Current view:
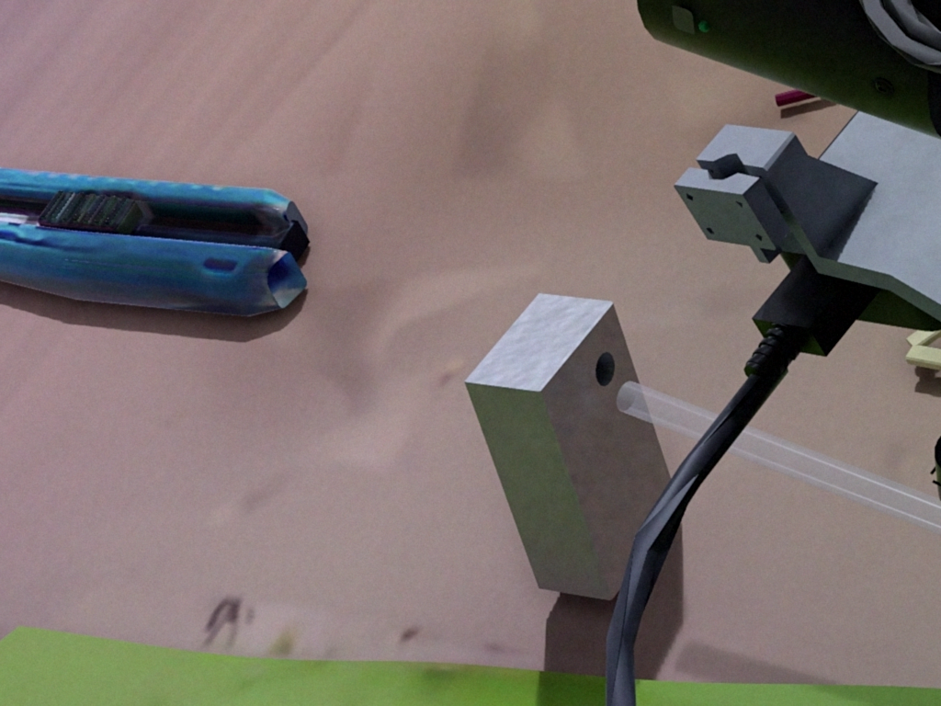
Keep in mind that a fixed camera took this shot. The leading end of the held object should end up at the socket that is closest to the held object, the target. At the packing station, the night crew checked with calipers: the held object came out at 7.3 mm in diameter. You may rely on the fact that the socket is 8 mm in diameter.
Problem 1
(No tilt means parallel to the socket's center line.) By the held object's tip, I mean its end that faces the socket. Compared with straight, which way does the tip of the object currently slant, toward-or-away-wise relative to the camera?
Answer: Away from the camera

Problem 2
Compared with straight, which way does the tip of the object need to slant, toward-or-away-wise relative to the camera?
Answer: Toward the camera

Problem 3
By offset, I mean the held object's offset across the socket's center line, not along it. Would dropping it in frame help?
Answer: No

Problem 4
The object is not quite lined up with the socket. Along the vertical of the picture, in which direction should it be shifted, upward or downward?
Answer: Upward

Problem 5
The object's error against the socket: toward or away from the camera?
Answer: Toward

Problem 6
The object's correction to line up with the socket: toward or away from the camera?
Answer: Away

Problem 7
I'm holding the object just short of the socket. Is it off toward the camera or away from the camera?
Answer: It's off toward the camera.

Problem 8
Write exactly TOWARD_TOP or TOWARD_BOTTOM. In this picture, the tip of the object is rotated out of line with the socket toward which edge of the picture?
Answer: TOWARD_TOP

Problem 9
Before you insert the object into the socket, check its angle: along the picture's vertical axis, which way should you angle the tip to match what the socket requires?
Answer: Down
